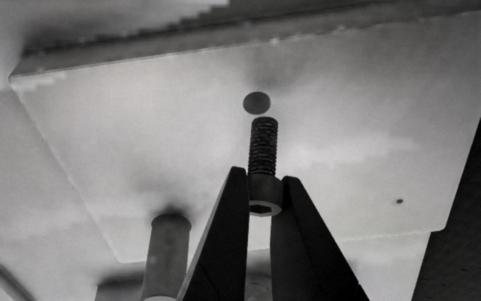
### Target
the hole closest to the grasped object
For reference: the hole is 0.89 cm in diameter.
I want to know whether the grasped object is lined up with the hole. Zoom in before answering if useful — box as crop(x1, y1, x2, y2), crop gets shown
crop(140, 60, 320, 240)
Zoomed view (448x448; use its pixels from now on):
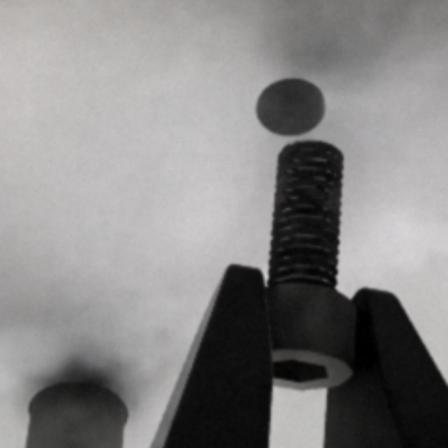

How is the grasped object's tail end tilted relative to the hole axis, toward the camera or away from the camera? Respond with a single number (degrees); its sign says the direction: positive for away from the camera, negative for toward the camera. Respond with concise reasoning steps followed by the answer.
If it were straight, the grasped object would be seen about 39° from end-on
It's seen about 58° from end-on
Its tail end leans 58 - 39 = 19° away from the camera, so its leading end points toward the camera
=> 19

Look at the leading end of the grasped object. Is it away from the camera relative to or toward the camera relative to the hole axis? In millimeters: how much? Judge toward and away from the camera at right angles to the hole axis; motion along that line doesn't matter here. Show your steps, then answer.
Leading end at (310, 155), hole at (291, 108)
Gap along the axis ≈ 9.6 mm
Pushed straight in, it lands at (305, 109)
Its miss has a component of 2.9 px away from the camera
Scale that way ≈ 6.19 px/mm
Offset = 2.9 / 6.19 = 0.5 mm
=> 0.5 mm away

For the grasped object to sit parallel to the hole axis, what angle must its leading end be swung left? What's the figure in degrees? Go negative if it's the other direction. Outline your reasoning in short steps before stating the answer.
Leading end at (310, 155)
20 mm back along its center line: (300, 302)
If it were straight, that would be at (323, 269)
The difference has a component of 26.1 px left
At about 8.87 px/mm, that's 26.1 / 8.87 = 2.9 mm
Its tail end leans asin(2.9 / 20) = 8° that way, so its leading end points right
=> 8

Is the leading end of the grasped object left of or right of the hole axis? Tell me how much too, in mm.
1.9 mm right

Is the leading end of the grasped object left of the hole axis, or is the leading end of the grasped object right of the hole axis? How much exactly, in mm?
1.9 mm right
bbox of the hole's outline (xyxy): [257, 79, 325, 135]
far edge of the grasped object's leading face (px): (314, 172)
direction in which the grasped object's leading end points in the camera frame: [0.09, -0.88, 0.47]
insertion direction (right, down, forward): [-0.03, -0.68, 0.74]
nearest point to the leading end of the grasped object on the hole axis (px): (295, 153)
